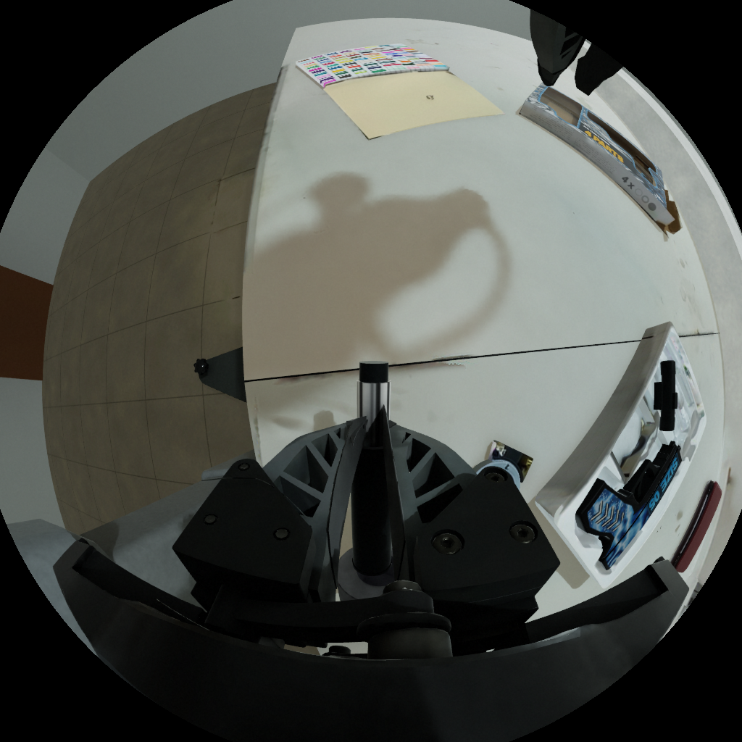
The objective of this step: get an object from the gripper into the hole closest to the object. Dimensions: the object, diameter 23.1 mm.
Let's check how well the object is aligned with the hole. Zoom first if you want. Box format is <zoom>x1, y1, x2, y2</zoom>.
<zoom>220, 410, 450, 640</zoom>
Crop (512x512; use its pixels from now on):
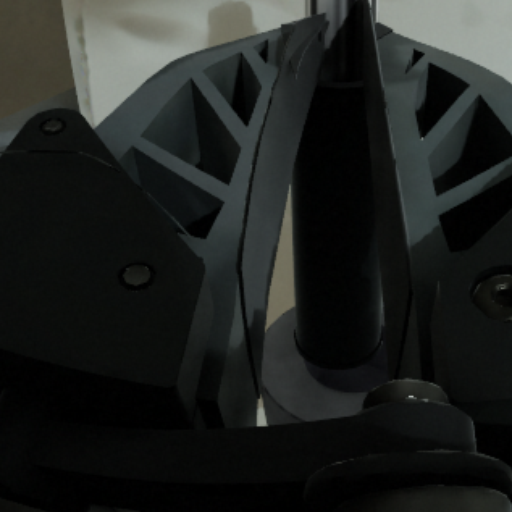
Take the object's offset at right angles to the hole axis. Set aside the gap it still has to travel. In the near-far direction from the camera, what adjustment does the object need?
Move it farther from the camera.
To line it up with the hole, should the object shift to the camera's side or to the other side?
the other side
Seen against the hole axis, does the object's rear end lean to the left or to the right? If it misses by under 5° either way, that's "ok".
ok
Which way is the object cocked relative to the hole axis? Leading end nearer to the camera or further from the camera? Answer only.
Nearer
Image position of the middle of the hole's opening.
(354, 354)
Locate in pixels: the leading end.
(338, 339)
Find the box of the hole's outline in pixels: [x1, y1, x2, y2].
[303, 320, 405, 392]
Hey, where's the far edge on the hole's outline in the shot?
(353, 319)
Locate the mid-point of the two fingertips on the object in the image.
(342, 10)
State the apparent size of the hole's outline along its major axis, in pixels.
102 px
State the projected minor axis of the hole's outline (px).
73 px
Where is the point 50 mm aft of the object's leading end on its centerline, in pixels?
(339, 192)
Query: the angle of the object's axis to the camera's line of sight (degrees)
42°
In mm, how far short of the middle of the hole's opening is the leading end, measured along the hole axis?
10 mm
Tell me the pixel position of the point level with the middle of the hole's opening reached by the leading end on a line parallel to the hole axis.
(338, 361)
